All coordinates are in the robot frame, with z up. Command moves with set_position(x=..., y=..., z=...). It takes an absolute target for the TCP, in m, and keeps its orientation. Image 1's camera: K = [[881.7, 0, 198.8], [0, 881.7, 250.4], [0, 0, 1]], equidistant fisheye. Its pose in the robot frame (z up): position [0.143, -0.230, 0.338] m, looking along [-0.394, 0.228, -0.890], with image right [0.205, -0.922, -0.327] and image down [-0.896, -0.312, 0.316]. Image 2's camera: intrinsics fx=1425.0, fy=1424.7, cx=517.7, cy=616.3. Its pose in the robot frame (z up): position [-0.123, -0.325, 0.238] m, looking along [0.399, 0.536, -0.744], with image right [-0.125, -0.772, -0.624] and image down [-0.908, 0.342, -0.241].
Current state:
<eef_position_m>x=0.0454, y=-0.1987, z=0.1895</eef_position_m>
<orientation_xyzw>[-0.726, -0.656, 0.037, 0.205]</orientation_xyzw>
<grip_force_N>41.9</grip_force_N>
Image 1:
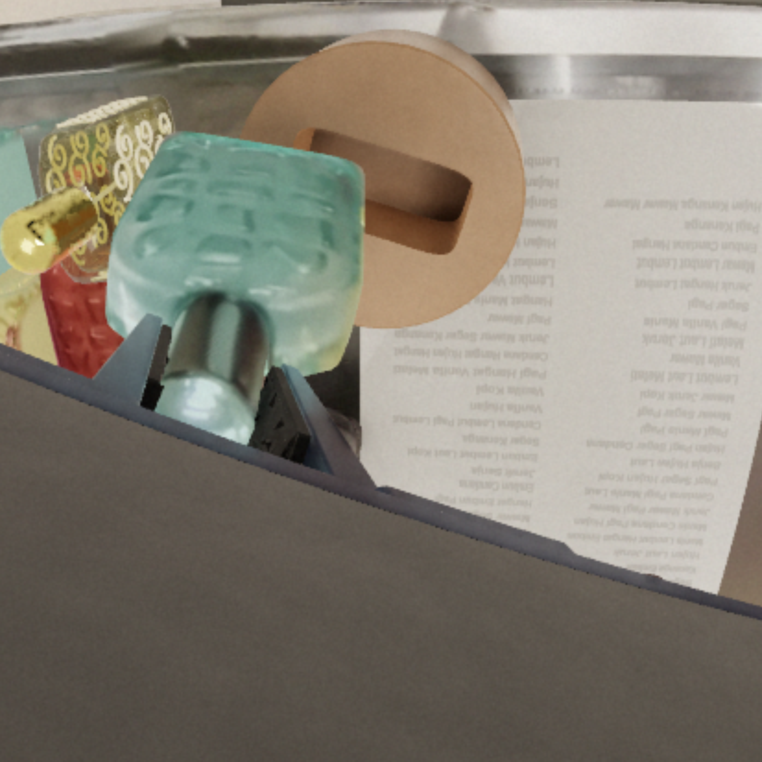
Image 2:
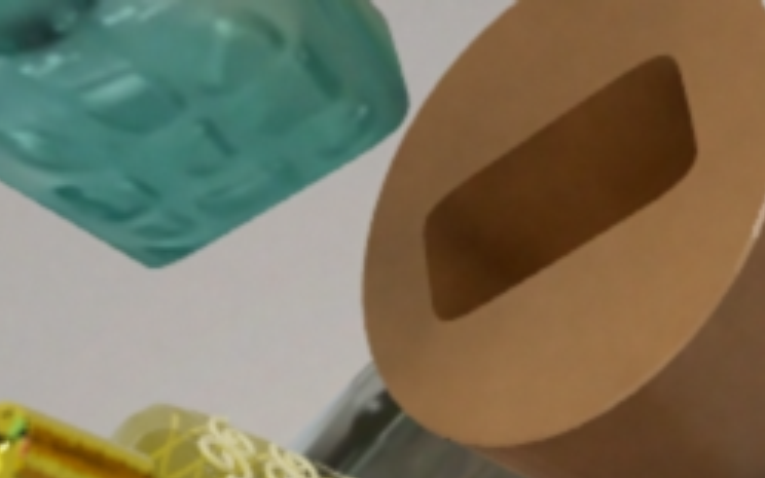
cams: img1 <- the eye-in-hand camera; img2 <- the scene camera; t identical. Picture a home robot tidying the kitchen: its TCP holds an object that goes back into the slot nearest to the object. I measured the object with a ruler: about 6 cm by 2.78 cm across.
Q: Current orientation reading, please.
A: [-0.726, -0.656, 0.037, 0.205]

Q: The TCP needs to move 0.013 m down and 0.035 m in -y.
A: set_position(x=0.0454, y=-0.2337, z=0.1765)

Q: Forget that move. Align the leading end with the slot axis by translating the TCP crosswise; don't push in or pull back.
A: set_position(x=0.0411, y=-0.2293, z=0.1895)
